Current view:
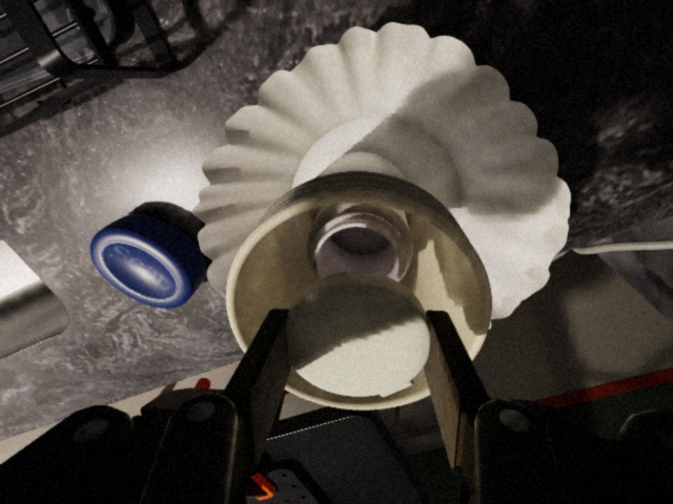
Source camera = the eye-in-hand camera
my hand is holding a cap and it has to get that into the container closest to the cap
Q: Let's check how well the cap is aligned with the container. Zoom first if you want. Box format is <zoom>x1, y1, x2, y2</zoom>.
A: <zoom>150, 94, 560, 504</zoom>
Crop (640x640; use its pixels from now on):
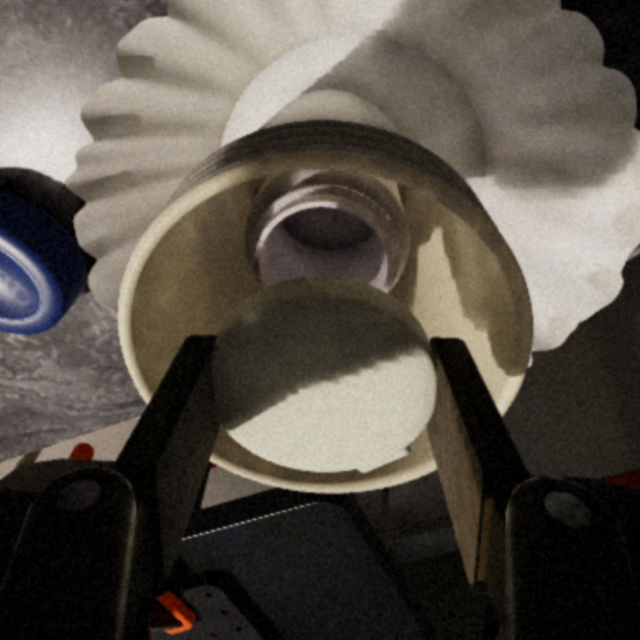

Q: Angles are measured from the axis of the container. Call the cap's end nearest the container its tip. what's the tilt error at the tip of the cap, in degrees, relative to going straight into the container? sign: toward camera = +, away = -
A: +1.9°

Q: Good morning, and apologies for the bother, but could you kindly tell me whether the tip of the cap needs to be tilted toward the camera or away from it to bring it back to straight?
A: Away

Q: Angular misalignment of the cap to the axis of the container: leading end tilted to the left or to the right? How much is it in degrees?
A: 0.2° left

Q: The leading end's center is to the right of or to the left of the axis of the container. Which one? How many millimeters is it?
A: 1 mm right

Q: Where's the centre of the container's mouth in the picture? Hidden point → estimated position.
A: [318, 351]

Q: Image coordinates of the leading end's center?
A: [321, 367]

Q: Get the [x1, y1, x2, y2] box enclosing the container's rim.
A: [131, 169, 515, 483]

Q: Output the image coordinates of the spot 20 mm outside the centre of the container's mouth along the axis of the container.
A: [316, 422]

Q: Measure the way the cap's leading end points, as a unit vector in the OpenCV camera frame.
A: [0.06, -0.48, 0.88]

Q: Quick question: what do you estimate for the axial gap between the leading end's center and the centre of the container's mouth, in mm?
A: 5

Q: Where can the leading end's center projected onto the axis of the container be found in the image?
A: [318, 368]

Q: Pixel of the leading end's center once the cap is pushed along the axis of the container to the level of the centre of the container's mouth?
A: [321, 350]

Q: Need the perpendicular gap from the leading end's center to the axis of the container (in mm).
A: 1
